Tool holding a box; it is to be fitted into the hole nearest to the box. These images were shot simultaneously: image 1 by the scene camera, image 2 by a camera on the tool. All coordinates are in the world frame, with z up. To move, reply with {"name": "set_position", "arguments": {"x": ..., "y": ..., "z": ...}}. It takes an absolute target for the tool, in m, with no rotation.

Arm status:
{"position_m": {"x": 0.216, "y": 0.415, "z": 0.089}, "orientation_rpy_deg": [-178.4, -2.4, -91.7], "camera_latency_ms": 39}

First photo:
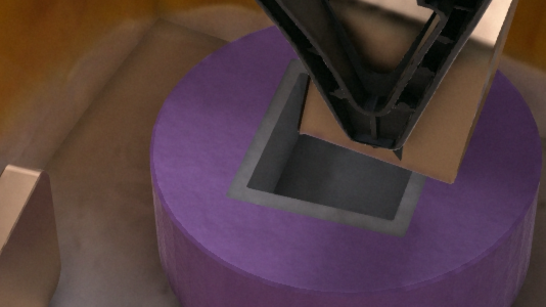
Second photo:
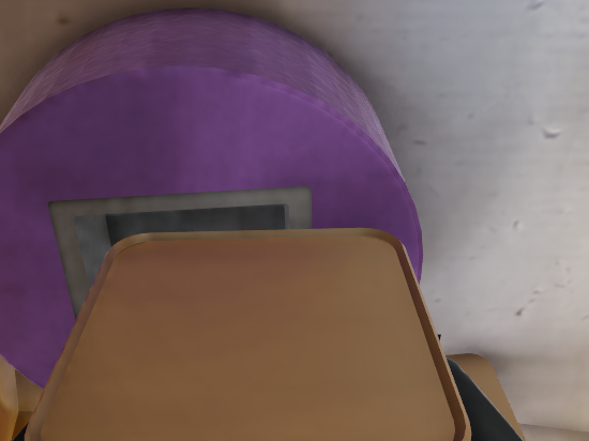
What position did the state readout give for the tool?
{"x": 0.216, "y": 0.415, "z": 0.089}
